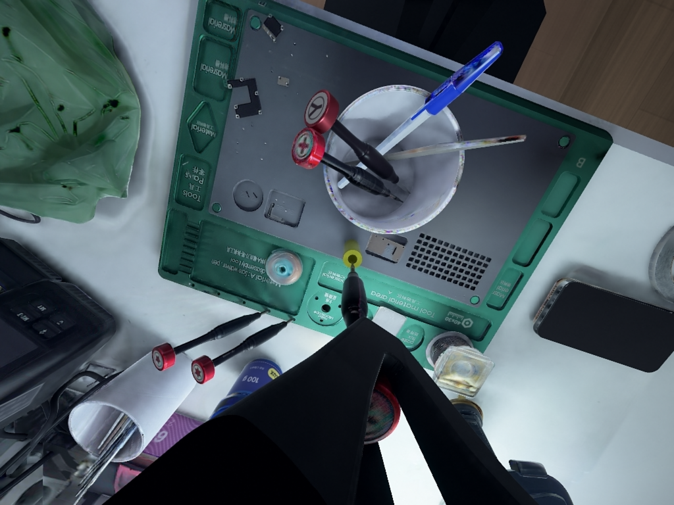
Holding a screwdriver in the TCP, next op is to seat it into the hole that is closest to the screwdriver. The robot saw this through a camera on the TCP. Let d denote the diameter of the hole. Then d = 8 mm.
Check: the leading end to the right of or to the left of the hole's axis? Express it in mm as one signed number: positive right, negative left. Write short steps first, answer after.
Leading end at (352, 262), hole at (352, 259)
Gap along the axis ≈ 3.2 mm
Pushed straight in, it lands at (352, 261)
Its miss has a component of 0.4 px left
Scale that way ≈ 1.19 px/mm
Offset = 0.4 / 1.19 = 0.3 mm
Answer: -0.3

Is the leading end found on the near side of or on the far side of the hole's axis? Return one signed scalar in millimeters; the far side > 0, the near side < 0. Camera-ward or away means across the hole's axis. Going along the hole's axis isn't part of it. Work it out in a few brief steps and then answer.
Leading end at (352, 262), hole at (352, 259)
Gap along the axis ≈ 3.2 mm
Pushed straight in, it lands at (352, 261)
Its miss has a component of 1.9 px to the far side
Scale that way ≈ 1.14 px/mm
Offset = 1.9 / 1.14 = 1.7 mm
Answer: 1.7

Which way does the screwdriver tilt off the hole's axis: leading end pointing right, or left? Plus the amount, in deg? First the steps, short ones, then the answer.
Leading end at (352, 262)
50 mm back along its center line: (353, 284)
If it were straight, that would be at (354, 285)
The difference has a component of 0.5 px left
At about 1.68 px/mm, that's 0.5 / 1.68 = 0.3 mm
Its tail end leans asin(0.3 / 50) = 0° that way
Answer: 0 deg
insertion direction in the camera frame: [0.05, -0.23, 0.97]
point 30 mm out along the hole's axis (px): (353, 270)
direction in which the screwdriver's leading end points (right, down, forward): [0.06, -0.22, 0.97]
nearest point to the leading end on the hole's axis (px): (352, 260)
